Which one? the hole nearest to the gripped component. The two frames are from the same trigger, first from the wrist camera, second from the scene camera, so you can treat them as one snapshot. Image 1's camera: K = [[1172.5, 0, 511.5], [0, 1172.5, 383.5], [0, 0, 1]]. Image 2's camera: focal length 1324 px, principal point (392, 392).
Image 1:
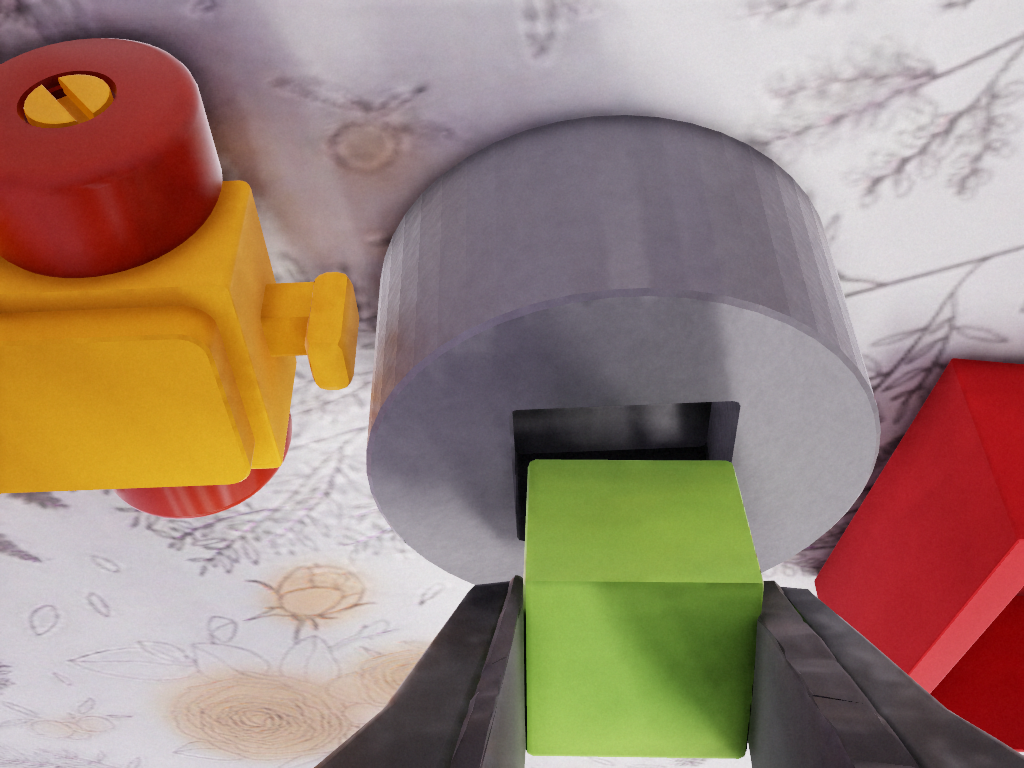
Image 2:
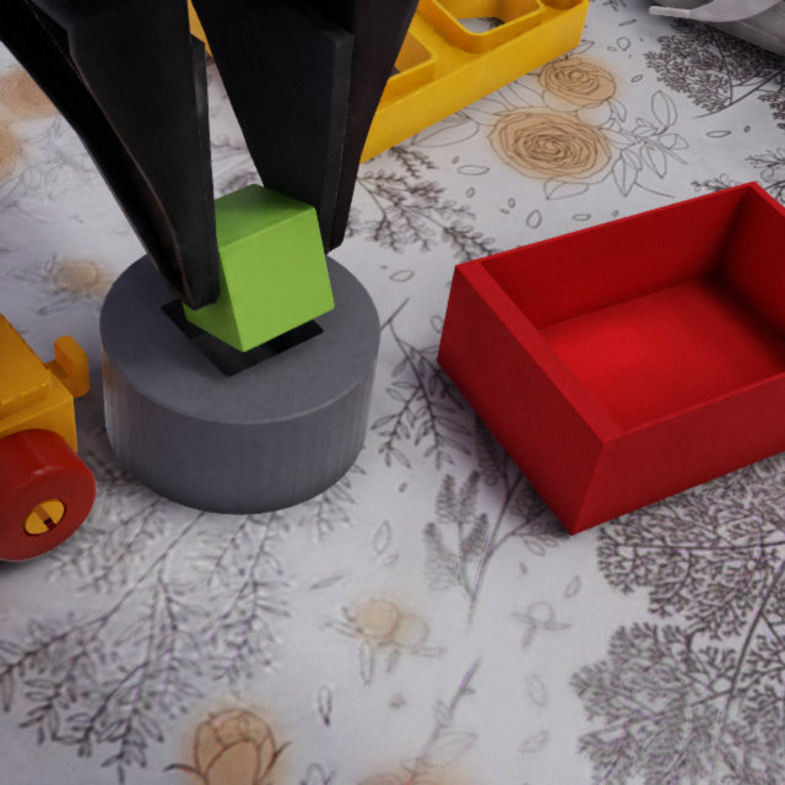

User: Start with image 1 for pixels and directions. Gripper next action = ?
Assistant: Tilt the gripped component's back end 21 degrees away from the camera, pivoting on its leading end. Move the gripped component 0.61 cm toward the camera. Then guide it straight in.

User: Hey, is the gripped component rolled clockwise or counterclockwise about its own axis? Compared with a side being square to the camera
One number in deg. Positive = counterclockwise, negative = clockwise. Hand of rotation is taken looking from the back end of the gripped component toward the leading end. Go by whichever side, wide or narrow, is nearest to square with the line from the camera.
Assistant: -6

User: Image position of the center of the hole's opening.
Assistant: (621, 476)

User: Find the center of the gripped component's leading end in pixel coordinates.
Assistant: (627, 541)

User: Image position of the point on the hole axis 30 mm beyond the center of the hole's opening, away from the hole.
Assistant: (643, 695)

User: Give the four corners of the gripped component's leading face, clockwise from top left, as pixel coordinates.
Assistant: (528, 456), (733, 457), (719, 620), (529, 619)

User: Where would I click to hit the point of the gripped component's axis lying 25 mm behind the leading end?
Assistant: (639, 675)

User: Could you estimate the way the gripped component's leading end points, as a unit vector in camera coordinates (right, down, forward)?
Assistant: [0.03, -0.46, 0.89]

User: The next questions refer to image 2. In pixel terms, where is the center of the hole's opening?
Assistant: (242, 319)

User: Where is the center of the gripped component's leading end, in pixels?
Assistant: (260, 315)

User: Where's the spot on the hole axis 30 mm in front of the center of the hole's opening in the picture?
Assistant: (246, 216)

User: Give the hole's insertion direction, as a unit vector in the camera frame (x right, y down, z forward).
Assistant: [-0.11, 0.69, 0.71]

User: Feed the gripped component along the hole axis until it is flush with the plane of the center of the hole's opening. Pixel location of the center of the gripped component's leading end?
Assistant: (259, 334)

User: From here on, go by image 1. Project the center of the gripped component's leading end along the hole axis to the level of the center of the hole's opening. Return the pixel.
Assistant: (623, 504)

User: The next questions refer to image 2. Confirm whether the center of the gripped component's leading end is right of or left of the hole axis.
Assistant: Right

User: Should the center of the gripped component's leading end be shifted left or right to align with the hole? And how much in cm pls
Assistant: Left, 0.40 cm
